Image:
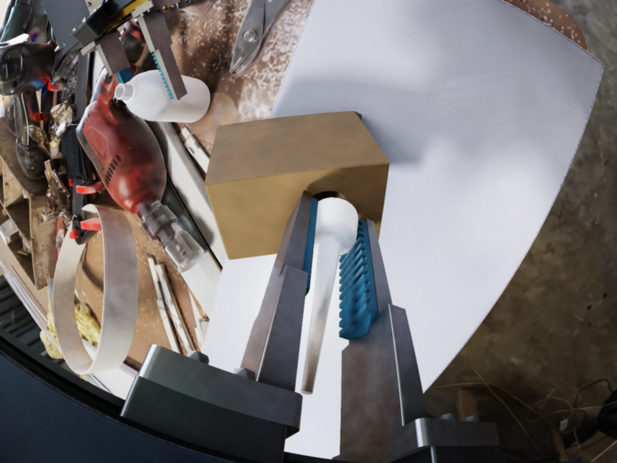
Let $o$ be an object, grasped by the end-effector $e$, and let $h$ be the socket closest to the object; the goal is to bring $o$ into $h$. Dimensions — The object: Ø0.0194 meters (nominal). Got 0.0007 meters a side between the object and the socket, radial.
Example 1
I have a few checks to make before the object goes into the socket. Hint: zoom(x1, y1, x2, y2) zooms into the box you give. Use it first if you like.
zoom(230, 120, 530, 420)
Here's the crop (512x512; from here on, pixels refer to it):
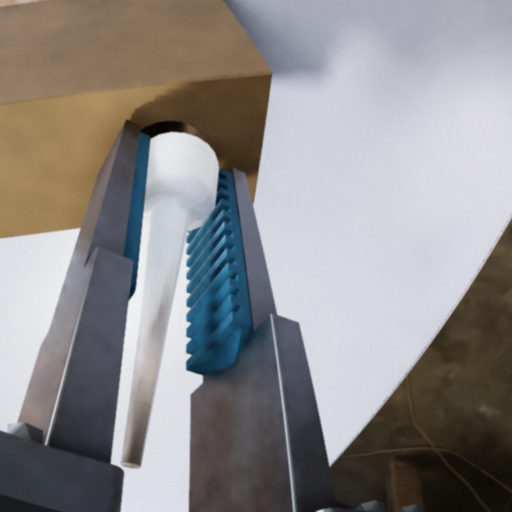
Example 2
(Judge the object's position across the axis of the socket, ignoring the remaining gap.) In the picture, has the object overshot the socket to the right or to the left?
It has overshot to the right.
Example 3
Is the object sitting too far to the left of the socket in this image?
No
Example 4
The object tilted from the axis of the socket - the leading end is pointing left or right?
Right
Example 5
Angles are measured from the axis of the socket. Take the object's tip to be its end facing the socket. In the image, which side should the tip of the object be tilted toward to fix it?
Left
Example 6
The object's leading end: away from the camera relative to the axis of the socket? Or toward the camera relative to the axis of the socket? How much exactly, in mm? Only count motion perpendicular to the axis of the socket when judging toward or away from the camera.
Toward, 2.6 mm
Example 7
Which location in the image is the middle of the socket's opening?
[164, 155]
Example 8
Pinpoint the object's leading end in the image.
[177, 163]
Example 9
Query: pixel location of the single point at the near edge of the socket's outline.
[154, 123]
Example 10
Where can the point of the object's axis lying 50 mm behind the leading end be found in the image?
[149, 354]
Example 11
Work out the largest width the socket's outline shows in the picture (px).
84 px
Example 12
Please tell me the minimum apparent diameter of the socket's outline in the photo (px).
63 px
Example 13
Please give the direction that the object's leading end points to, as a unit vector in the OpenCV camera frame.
[0.15, -0.70, 0.70]
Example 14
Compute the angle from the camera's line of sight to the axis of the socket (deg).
41 deg
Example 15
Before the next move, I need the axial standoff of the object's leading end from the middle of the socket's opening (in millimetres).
7.3 mm
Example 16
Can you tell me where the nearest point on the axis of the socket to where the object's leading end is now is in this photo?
[170, 174]
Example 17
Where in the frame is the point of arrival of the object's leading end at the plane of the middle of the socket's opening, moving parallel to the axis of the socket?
[171, 144]
